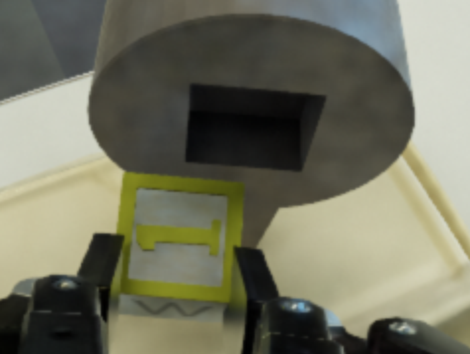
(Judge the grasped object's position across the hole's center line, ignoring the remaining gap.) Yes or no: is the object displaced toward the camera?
No
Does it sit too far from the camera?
Yes.
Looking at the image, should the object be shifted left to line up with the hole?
No
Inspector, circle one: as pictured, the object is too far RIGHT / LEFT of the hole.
Left
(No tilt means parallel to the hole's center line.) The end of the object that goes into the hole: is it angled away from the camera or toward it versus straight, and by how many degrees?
Toward the camera, 11°
